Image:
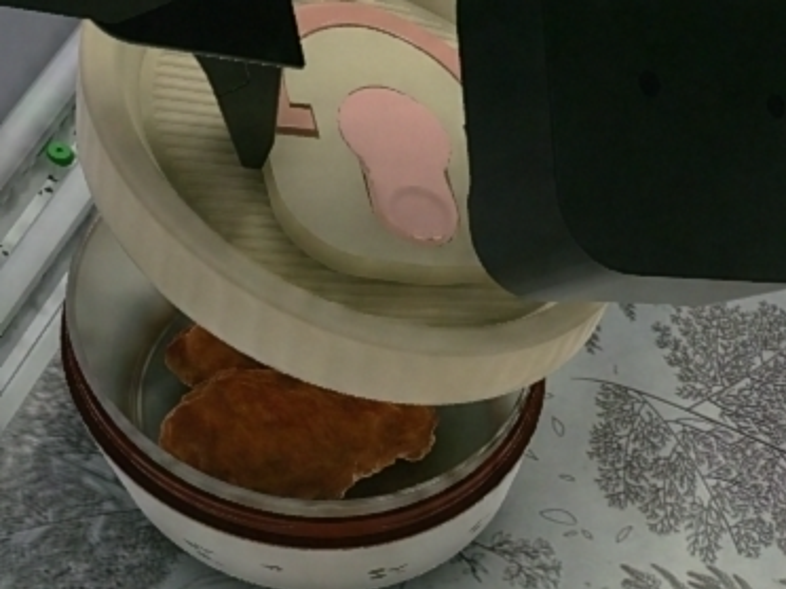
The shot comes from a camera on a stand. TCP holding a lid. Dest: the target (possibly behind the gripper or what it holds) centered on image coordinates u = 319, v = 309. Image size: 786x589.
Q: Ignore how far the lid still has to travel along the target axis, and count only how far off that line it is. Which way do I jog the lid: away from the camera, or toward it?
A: toward
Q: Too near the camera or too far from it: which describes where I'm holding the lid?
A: Too far from it.
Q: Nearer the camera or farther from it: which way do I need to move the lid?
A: Nearer the camera.
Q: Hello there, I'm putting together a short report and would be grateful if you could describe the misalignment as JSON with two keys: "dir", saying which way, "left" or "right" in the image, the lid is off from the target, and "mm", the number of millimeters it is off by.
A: {"dir": "right", "mm": 14}
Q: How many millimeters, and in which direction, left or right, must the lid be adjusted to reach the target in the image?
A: 14 mm, left
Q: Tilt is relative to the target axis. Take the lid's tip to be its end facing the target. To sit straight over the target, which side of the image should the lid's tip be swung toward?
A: Right
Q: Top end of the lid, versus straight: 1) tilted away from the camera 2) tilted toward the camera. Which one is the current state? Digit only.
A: 1
